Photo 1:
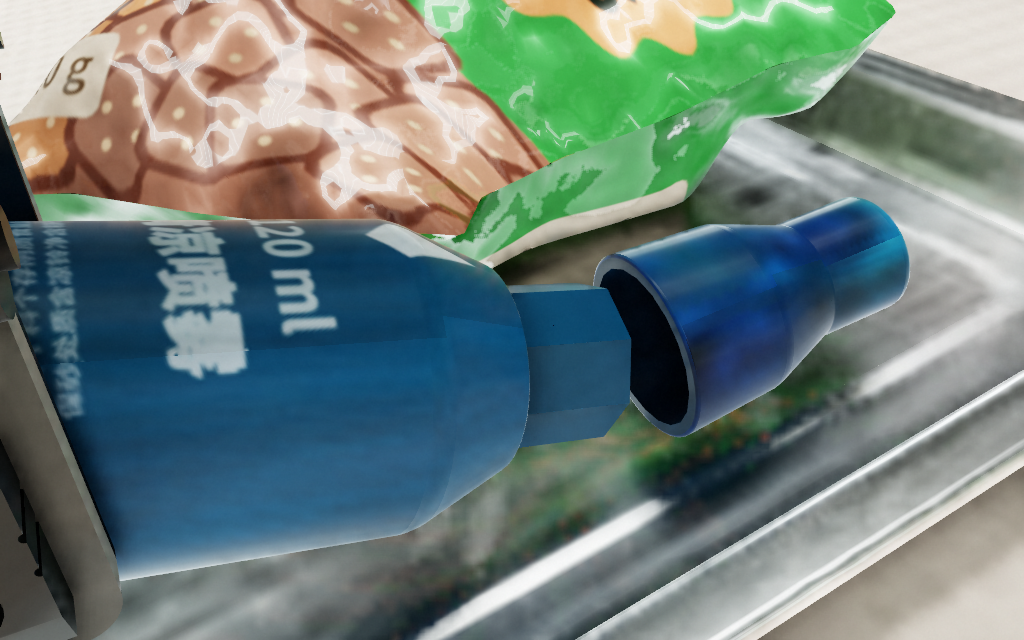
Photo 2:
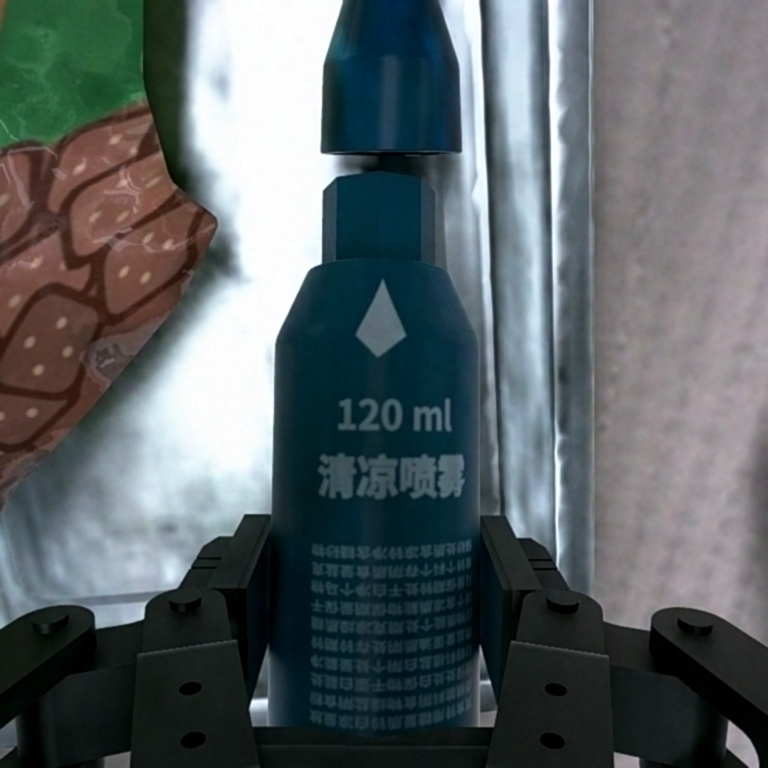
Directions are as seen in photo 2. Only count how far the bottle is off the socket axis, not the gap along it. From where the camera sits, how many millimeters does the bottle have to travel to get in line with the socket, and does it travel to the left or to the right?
2.6 mm, to the right
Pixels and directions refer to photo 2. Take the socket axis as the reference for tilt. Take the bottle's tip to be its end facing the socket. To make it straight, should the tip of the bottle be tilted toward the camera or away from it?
The tip should be tilted 20° toward the camera.
